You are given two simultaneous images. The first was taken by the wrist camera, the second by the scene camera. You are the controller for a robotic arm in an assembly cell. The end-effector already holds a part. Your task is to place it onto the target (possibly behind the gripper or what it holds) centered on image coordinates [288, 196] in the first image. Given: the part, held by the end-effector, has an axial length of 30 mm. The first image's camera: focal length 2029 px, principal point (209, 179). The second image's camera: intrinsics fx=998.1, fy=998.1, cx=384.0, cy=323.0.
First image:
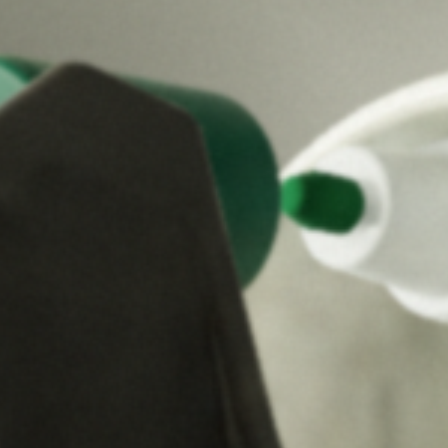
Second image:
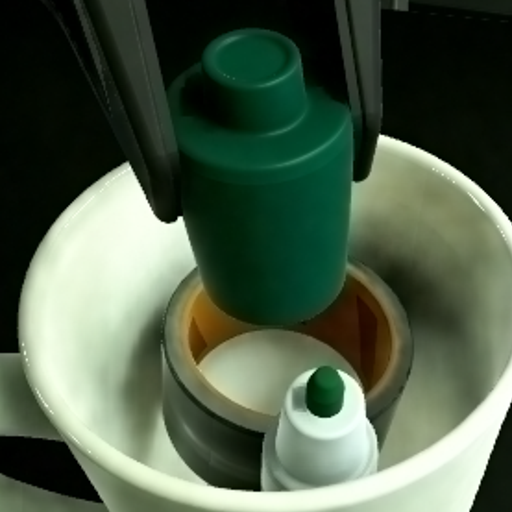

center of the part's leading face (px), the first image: (201, 200)
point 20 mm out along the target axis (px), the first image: (124, 185)
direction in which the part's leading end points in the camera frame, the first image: [0.66, 0.04, 0.75]
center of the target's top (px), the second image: (325, 374)
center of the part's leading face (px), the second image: (274, 272)
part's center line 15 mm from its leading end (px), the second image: (266, 177)
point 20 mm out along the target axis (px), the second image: (325, 272)
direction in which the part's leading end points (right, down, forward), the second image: [-0.03, 0.64, 0.77]
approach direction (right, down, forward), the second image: [-0.04, 0.63, 0.78]
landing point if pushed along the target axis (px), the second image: (280, 362)
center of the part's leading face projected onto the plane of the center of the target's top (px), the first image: (345, 209)
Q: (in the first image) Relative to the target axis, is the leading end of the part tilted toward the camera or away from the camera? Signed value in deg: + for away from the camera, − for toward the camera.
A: +1
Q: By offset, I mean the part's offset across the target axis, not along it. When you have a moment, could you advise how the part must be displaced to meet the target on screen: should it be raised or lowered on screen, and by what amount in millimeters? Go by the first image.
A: Raised, 0.8 mm
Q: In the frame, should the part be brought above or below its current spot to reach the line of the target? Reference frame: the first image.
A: Above
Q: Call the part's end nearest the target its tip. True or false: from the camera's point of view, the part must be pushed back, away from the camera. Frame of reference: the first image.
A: True
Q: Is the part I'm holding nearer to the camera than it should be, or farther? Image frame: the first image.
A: It's nearer than it should be.
